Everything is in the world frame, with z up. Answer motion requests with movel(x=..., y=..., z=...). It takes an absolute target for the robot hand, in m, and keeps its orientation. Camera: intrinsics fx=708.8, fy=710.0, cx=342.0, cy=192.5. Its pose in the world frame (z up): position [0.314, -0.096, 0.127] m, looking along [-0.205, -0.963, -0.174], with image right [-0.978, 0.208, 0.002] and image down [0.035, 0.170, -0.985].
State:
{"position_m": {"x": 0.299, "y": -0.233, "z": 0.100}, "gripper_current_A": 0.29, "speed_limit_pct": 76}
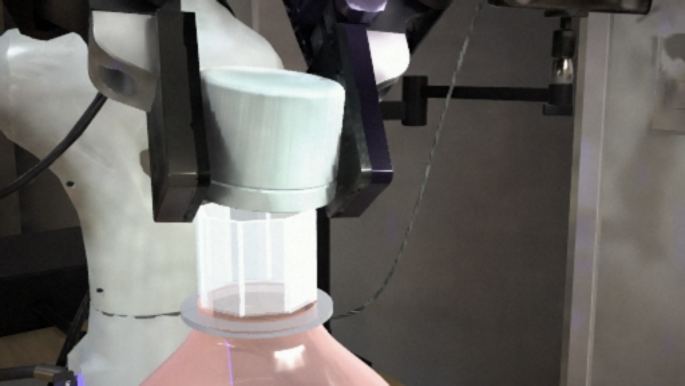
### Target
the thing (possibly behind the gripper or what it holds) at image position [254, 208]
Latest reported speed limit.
76%
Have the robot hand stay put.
movel(x=0.299, y=-0.233, z=0.100)
